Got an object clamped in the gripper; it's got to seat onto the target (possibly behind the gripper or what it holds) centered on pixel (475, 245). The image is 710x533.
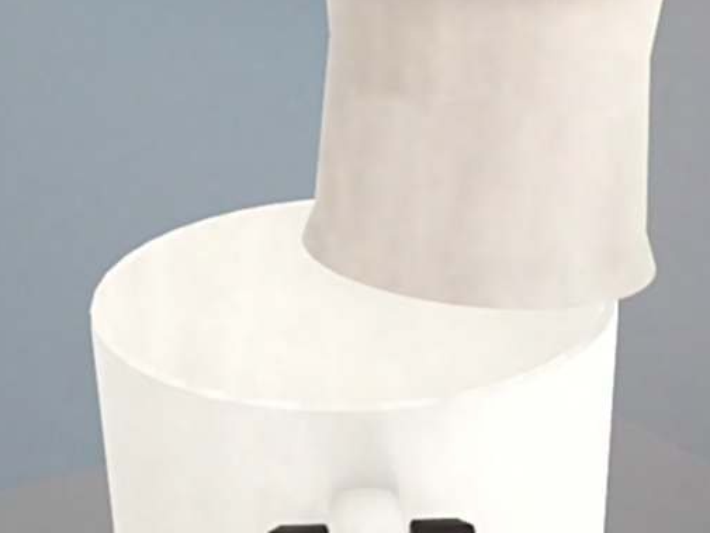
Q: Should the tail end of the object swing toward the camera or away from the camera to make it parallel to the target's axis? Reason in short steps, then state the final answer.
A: Leading end at (354, 282)
30 mm back along its center line: (358, 447)
If it were straight, that would be at (344, 452)
The difference has a component of 5.1 px away from the camera
At about 2.7 px/mm, that's 5.1 / 2.7 = 1.9 mm
Its tail end leans asin(1.9 / 30) = 4° that way, so its leading end points toward the camera
=> Toward

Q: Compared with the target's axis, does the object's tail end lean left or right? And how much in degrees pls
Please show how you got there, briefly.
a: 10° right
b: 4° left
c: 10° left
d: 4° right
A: Leading end at (354, 282)
30 mm back along its center line: (358, 447)
If it were straight, that would be at (344, 452)
The difference has a component of 12.8 px right
At about 5.64 px/mm, that's 12.8 / 5.64 = 2.3 mm
Its tail end leans asin(2.3 / 30) = 4° that way, so its leading end points left
=> d

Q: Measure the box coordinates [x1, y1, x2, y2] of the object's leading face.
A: [91, 197, 615, 411]

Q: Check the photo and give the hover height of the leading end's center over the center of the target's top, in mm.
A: 7.4 mm

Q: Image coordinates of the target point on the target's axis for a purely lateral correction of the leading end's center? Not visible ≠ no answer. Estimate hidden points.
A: (473, 287)

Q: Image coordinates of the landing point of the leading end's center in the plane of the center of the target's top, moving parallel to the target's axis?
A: (356, 240)
